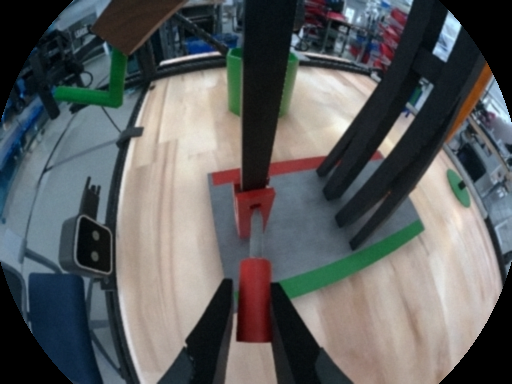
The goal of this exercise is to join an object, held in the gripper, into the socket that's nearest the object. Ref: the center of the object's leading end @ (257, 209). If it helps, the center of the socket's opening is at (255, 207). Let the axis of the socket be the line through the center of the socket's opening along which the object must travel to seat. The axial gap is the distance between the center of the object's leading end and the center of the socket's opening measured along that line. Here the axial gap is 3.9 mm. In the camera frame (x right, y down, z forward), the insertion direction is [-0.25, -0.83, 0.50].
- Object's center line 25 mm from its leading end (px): (256, 248)
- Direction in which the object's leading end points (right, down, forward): [0.02, -0.70, 0.71]
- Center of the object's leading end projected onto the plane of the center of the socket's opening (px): (255, 203)
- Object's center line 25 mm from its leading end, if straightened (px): (269, 251)
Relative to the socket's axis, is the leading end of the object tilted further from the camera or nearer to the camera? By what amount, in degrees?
16° further
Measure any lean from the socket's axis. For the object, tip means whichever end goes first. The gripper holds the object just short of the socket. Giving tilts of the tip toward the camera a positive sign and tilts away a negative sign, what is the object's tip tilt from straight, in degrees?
-16°
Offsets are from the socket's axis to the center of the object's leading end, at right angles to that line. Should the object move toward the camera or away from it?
away
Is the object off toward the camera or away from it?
toward
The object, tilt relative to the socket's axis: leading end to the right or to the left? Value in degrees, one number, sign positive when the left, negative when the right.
-13
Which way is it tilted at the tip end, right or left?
right
